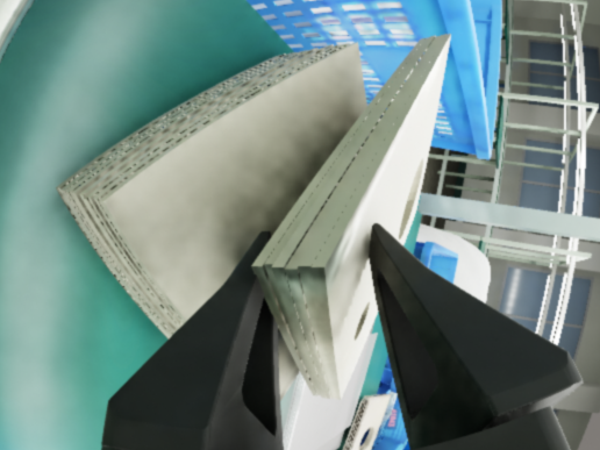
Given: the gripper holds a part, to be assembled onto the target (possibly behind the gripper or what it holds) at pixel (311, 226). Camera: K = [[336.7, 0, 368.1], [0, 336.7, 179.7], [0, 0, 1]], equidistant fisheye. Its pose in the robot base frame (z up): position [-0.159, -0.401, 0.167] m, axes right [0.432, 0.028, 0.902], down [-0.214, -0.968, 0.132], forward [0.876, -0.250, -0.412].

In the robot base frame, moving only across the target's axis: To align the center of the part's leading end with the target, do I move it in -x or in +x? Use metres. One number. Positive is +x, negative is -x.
-0.017
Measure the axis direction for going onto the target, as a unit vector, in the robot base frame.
[0.00, 0.00, -1.00]
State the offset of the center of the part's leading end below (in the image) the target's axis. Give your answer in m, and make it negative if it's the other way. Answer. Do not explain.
-0.008
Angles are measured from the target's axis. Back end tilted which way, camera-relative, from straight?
Away from the camera.
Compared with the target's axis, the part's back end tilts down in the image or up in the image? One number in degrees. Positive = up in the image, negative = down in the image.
-5.6
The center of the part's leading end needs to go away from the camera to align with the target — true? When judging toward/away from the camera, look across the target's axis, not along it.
no
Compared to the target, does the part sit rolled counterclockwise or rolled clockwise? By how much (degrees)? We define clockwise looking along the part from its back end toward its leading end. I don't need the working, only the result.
counterclockwise, 4.7°
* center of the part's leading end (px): (365, 224)
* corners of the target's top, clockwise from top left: (102, 201), (358, 41), (385, 231), (274, 410)
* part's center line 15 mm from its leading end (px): (390, 232)
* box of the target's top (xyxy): [102, 41, 385, 410]
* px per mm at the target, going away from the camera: 1.0
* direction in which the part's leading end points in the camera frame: [-0.94, -0.27, 0.22]
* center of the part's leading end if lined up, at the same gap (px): (350, 235)
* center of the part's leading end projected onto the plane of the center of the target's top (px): (328, 216)
